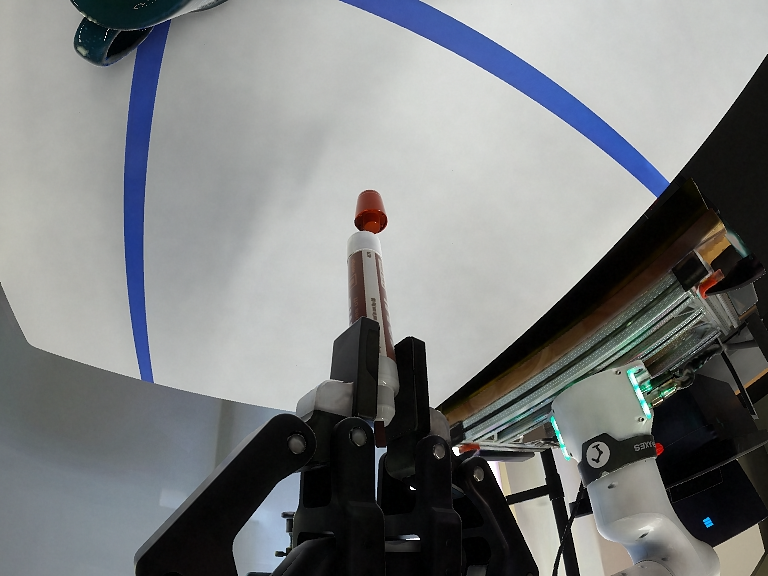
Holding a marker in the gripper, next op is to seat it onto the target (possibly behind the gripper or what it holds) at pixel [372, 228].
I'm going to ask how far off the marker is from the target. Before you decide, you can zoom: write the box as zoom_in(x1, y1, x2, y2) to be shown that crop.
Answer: zoom_in(300, 210, 410, 320)
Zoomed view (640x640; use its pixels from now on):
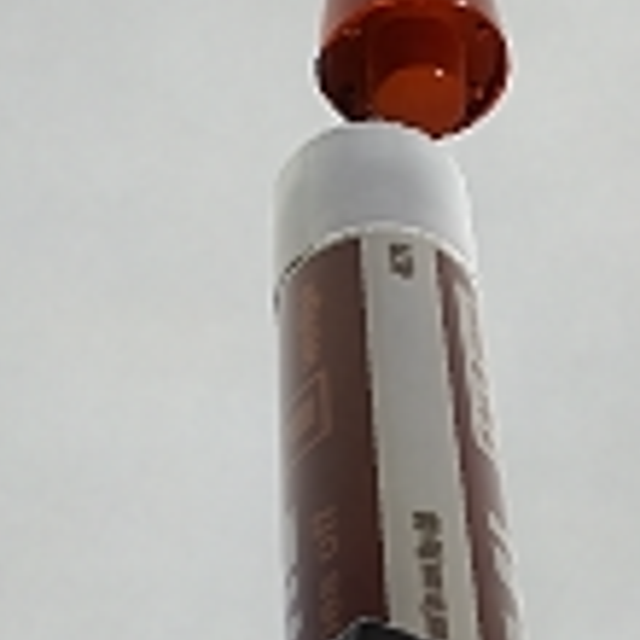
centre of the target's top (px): x=419, y=105
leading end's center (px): x=368, y=201
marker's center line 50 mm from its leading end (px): x=399, y=588
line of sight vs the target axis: 38°
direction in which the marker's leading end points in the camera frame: [-0.09, -0.65, 0.75]
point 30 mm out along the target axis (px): x=438, y=324
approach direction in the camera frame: [-0.08, -0.73, 0.67]
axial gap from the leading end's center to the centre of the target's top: 1.29 cm
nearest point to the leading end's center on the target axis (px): x=427, y=193
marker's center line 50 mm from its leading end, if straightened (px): x=396, y=638
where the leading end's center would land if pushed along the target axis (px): x=363, y=113
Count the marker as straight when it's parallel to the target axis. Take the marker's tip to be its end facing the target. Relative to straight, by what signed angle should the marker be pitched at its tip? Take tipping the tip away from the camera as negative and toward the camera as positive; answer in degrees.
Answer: +6°
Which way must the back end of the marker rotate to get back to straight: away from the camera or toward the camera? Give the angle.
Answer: Away from the camera, 6°
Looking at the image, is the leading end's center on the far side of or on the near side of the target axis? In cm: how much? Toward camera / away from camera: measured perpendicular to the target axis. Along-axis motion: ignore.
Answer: far side, 0.04 cm
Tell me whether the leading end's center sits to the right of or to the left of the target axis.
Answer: left
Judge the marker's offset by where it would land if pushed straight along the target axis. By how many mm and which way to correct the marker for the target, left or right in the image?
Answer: 5.3 mm right
